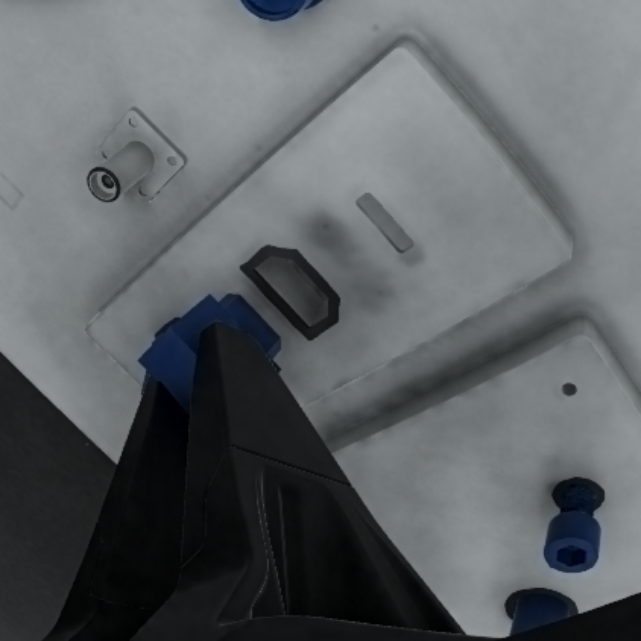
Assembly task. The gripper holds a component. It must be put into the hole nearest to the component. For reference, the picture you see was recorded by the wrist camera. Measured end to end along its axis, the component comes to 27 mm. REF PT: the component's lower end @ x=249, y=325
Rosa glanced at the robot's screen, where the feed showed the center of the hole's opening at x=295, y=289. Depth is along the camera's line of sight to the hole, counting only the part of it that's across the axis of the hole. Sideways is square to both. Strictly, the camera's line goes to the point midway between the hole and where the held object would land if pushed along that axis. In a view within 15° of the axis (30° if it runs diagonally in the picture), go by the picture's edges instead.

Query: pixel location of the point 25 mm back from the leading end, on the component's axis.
x=195, y=380
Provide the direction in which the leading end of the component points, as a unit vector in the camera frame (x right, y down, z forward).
[0.48, -0.45, 0.75]
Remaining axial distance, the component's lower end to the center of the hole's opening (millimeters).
8 mm
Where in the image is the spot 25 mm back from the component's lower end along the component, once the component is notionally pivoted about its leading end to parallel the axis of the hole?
x=198, y=398
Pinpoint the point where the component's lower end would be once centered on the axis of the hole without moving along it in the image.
x=281, y=310
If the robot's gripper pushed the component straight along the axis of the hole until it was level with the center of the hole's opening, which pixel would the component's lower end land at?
x=264, y=304
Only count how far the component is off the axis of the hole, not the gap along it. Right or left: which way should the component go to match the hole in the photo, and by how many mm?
Right, 4 mm
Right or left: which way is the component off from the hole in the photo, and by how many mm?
Left, 4 mm
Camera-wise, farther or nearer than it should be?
Farther
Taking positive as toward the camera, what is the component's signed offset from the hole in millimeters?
-9 mm
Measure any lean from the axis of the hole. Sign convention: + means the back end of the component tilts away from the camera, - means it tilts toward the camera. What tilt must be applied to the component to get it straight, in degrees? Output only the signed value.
+8
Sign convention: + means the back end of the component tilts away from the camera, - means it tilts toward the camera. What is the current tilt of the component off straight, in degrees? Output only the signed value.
-8
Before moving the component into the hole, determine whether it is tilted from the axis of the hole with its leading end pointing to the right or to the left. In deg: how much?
right, 6°
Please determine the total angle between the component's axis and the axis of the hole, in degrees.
10°
